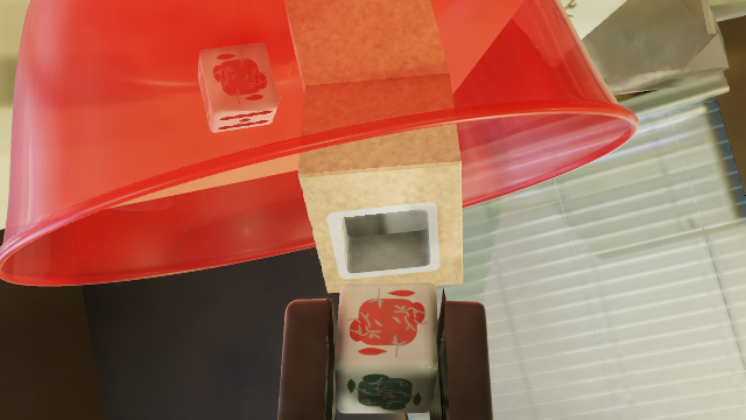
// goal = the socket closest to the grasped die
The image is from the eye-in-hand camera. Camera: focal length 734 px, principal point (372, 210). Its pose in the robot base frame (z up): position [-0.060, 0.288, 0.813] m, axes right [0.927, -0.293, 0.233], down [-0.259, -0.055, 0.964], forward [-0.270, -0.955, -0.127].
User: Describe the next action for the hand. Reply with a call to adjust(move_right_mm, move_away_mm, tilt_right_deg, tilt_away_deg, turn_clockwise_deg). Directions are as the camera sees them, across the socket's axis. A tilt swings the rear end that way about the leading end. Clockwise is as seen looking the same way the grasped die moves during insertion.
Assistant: adjust(0.0, 5.6, 1, -1, -7)
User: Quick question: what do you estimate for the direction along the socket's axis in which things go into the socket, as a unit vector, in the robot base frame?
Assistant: [0.00, -0.60, -0.80]
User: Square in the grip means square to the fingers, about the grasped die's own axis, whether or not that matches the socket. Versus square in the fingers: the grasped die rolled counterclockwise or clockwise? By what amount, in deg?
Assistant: 0°
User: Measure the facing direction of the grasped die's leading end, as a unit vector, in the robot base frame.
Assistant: [0.03, -0.60, -0.80]
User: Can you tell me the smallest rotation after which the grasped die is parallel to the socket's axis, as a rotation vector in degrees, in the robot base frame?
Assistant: [0, 1, -1]
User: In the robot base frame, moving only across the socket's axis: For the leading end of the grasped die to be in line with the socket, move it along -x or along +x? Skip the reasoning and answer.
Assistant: -x
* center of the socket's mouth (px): (385, 242)
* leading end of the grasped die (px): (387, 307)
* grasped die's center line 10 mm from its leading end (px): (387, 358)
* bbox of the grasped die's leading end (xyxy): [340, 277, 437, 333]
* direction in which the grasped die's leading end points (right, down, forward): [0.01, -0.75, 0.66]
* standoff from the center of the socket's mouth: 18.9 mm
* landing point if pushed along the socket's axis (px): (384, 223)
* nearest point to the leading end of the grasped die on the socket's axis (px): (387, 325)
